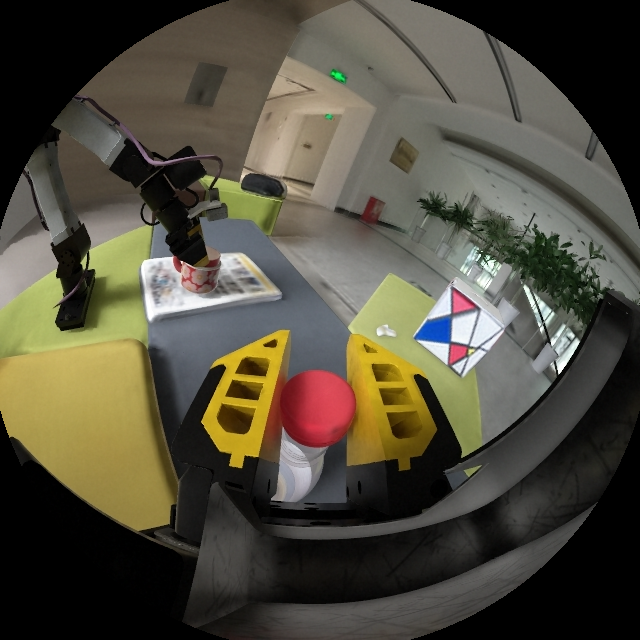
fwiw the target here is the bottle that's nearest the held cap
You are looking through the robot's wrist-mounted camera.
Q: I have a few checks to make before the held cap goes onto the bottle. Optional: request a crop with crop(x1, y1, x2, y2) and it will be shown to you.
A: crop(230, 350, 380, 500)
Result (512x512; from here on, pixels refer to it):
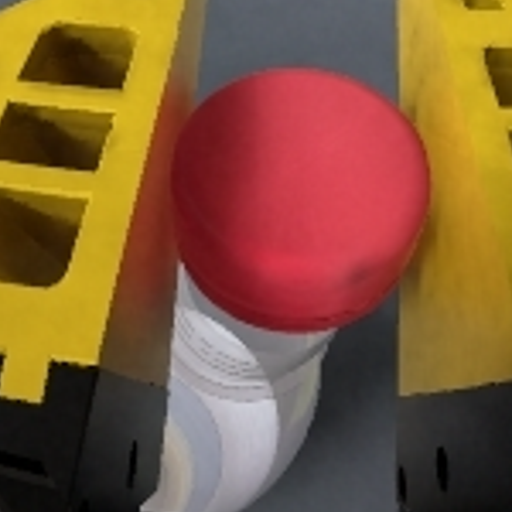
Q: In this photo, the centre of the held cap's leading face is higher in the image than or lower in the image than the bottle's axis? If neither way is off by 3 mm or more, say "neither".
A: neither
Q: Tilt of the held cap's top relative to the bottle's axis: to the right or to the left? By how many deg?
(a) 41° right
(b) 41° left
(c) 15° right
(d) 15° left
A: d
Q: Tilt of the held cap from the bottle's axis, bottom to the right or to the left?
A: right
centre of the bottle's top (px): x=263, y=281
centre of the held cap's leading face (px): x=293, y=228
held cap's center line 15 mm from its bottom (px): x=302, y=166
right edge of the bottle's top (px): x=347, y=293
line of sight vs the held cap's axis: 30°
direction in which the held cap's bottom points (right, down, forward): [-0.08, 0.80, 0.59]
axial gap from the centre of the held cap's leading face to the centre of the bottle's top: 22.8 mm
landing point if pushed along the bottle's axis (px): x=246, y=291
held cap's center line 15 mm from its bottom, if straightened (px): x=335, y=171
